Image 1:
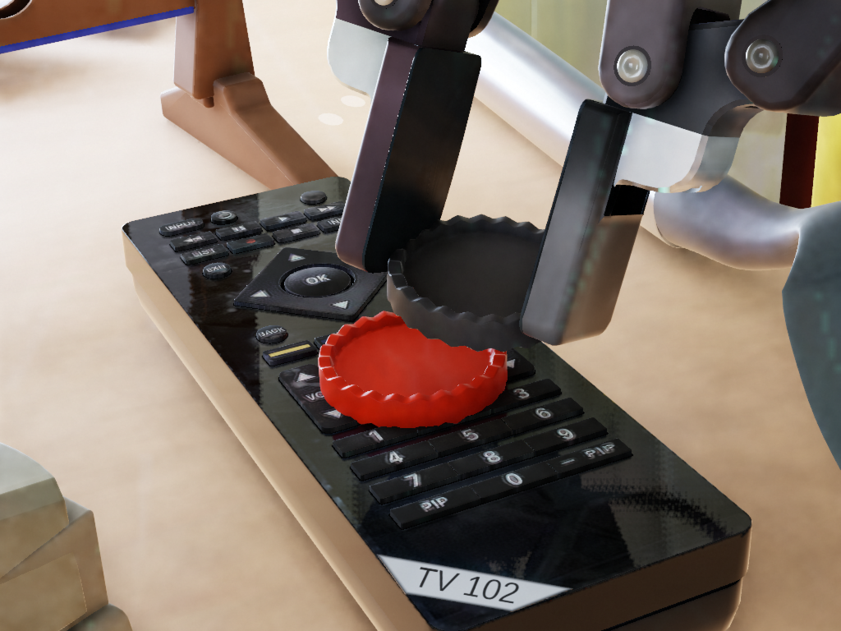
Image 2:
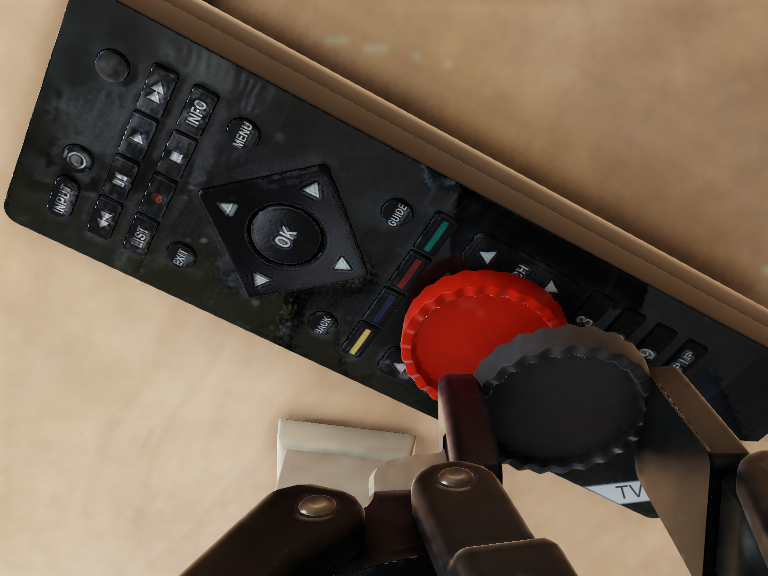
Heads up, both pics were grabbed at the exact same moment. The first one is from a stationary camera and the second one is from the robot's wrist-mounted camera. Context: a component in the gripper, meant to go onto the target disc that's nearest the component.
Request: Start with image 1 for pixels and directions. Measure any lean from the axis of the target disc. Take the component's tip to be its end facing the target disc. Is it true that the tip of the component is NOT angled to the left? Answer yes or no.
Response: no

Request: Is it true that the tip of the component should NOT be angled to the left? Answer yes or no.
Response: yes

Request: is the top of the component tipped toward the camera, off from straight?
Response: yes

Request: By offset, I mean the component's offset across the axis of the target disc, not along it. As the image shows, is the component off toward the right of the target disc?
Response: Yes

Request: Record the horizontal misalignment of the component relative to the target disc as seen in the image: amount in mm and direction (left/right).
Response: 12.8 mm right

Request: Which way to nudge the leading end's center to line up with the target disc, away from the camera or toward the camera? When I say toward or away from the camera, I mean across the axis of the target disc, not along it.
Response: away

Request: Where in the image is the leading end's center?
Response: (484, 296)

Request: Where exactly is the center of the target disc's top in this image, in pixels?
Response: (412, 350)

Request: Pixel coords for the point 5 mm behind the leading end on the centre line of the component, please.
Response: (486, 271)

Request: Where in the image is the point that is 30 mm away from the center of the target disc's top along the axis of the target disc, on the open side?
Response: (404, 192)

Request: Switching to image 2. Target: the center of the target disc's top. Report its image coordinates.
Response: (484, 354)

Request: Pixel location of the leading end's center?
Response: (556, 389)

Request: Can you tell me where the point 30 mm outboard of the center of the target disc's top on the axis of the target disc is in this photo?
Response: (480, 472)

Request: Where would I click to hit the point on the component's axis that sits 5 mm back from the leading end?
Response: (560, 410)

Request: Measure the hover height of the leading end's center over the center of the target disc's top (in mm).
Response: 12.4 mm

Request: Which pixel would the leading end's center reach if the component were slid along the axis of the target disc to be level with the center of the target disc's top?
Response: (553, 344)

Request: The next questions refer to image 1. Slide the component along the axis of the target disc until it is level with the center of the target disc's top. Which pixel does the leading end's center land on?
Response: (486, 360)

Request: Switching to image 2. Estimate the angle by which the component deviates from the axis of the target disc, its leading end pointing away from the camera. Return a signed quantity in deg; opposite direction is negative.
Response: -3.4

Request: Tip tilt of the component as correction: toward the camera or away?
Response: As correction, the tip should be tilted 3.4° away from the camera.

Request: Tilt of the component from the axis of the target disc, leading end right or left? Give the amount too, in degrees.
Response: left, 6.8°

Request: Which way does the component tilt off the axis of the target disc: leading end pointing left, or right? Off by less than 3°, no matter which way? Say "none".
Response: left
